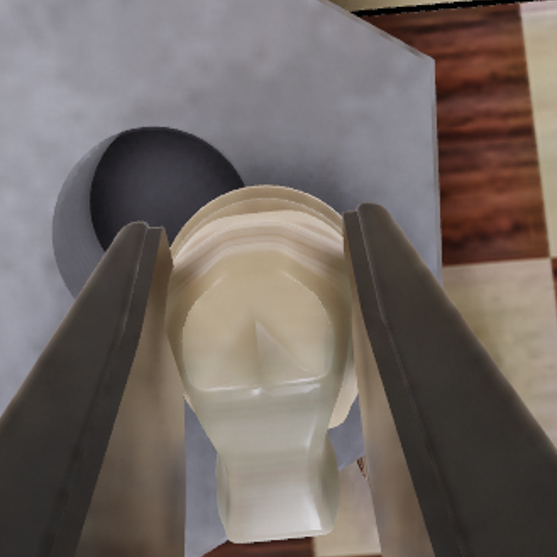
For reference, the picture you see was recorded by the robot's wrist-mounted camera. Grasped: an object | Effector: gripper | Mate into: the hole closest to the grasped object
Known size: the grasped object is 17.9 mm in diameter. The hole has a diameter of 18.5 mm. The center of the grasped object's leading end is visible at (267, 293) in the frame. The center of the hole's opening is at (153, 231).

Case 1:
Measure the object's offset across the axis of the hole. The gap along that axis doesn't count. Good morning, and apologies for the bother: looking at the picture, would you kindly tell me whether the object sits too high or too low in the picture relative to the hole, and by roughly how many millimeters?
Too low, by 4 mm

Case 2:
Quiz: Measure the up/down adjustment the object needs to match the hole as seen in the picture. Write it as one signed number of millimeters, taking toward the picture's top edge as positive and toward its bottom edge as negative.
+4 mm

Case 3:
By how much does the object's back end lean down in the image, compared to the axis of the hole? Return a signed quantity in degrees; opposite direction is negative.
1

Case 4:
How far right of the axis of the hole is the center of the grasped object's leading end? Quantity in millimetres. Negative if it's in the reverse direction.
11

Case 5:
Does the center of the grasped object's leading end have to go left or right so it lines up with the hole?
Left

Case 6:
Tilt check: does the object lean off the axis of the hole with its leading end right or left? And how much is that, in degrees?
Left, 1°

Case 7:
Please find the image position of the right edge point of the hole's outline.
(255, 232)

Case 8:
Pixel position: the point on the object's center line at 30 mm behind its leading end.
(266, 398)

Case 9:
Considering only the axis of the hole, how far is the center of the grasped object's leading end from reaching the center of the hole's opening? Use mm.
Hard to tell from nearly end-on: probably 3 to 17 mm. A look from the side would settle it.

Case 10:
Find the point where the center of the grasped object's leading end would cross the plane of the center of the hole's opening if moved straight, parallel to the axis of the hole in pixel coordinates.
(270, 275)
